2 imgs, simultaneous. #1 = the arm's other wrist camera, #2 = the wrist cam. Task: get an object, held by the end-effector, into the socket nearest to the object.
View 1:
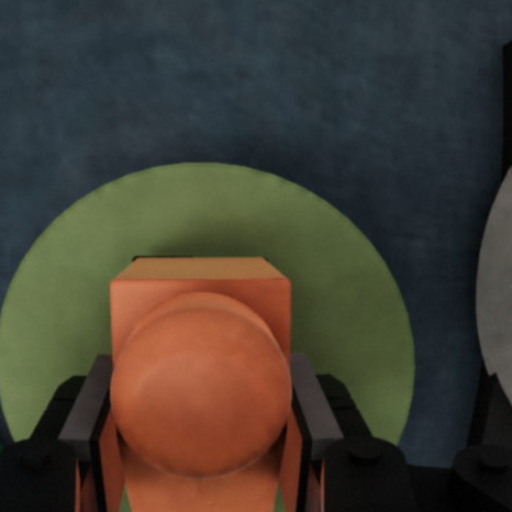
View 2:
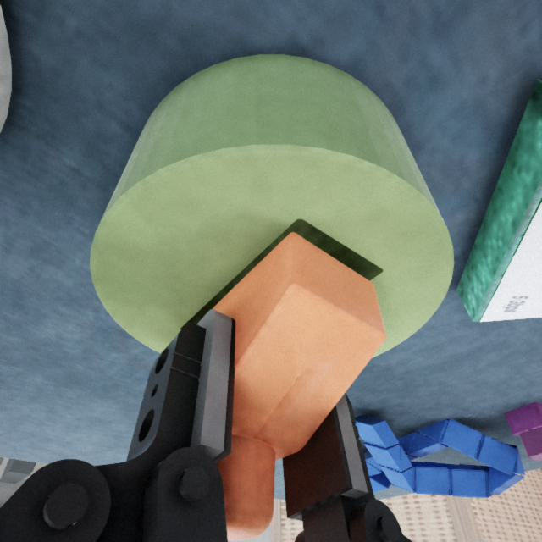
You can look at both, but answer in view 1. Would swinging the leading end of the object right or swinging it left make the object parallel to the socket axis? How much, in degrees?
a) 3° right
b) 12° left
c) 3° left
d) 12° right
a

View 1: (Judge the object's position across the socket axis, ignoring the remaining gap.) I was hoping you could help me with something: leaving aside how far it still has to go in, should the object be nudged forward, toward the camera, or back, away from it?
back

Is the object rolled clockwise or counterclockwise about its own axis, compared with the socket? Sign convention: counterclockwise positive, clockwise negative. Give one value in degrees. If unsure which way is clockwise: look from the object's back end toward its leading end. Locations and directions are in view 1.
1

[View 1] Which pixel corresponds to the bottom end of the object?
(202, 385)

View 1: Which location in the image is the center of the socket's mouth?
(199, 385)

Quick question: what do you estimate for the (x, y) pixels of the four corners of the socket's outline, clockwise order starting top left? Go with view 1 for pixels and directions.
(131, 255), (268, 256), (262, 498), (138, 493)

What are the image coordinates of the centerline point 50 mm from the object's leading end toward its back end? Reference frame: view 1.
(198, 485)

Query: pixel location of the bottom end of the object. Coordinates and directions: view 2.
(266, 314)

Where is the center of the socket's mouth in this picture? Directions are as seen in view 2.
(272, 303)

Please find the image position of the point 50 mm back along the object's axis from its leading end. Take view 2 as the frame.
(258, 490)

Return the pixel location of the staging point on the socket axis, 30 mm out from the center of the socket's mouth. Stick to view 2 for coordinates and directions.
(272, 391)

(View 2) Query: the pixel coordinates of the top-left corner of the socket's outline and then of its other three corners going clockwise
(179, 329), (298, 216), (385, 270), (255, 357)

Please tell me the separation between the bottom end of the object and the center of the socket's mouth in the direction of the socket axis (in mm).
4.1 mm

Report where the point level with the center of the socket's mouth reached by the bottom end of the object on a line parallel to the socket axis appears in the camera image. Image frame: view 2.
(267, 303)

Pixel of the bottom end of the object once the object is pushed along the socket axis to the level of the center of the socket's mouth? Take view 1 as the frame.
(203, 380)

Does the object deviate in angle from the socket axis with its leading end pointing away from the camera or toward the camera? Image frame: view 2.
away
